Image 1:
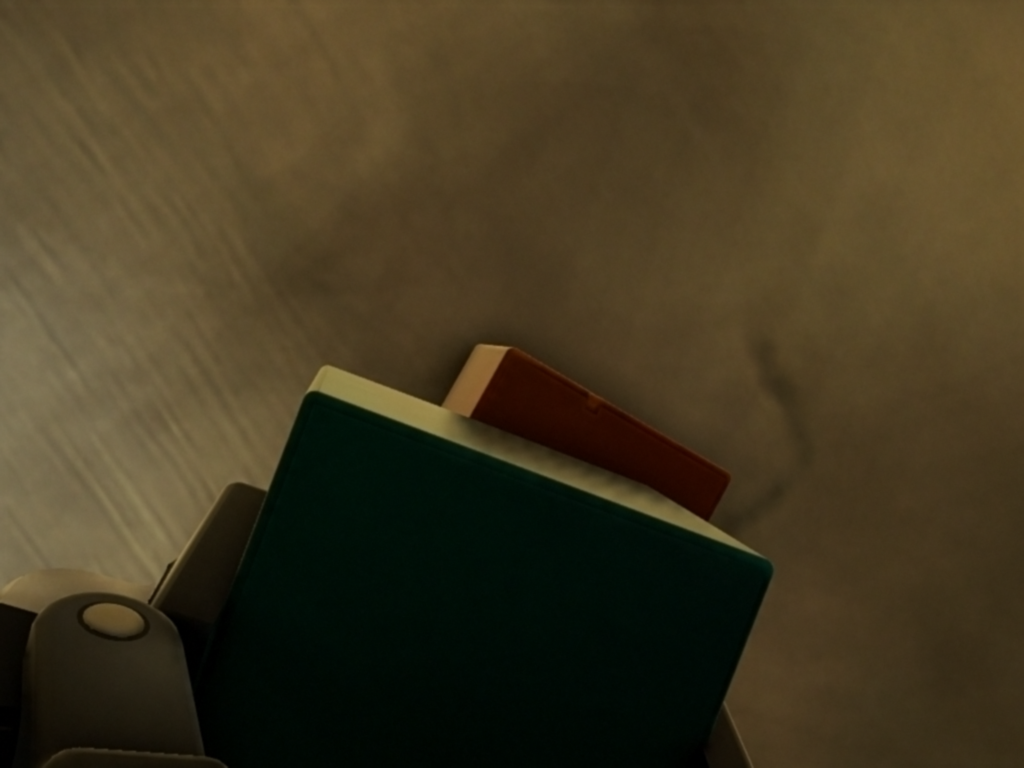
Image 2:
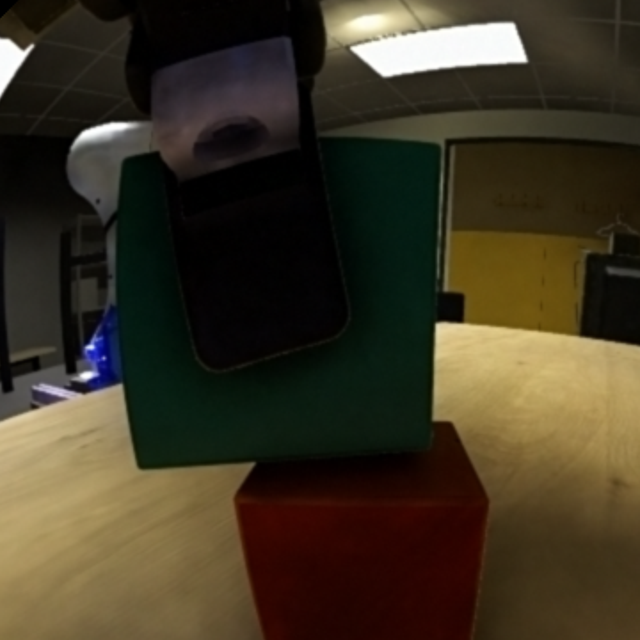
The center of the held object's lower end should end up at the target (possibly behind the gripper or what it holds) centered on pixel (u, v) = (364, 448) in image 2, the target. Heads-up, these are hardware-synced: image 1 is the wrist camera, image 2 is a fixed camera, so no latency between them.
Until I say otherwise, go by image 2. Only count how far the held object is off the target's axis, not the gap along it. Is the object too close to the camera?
No.
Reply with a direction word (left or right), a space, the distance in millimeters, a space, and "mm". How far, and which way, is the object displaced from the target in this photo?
left 14.7 mm
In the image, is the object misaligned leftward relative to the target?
Yes
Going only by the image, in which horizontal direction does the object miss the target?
Leftward
